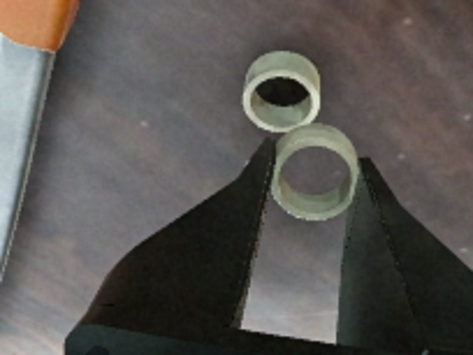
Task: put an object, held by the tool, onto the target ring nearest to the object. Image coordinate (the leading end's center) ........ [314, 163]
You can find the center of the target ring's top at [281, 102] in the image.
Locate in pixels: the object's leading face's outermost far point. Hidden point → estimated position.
[312, 202]
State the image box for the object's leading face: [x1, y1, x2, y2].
[271, 123, 356, 202]
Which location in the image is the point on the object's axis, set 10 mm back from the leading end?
[315, 179]
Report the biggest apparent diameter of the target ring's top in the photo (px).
77
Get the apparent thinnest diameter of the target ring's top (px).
62
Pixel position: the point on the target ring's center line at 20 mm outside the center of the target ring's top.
[277, 149]
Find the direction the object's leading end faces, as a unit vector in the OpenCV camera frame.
[0.02, -0.41, 0.91]
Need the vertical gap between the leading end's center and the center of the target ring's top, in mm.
25.1
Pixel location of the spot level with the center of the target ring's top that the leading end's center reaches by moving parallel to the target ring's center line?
[315, 103]
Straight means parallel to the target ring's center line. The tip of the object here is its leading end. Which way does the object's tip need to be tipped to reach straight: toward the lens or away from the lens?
Toward the lens, by 18°.
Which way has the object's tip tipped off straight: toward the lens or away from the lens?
Away from the lens, by 18°.
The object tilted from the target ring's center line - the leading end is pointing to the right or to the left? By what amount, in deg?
1° left
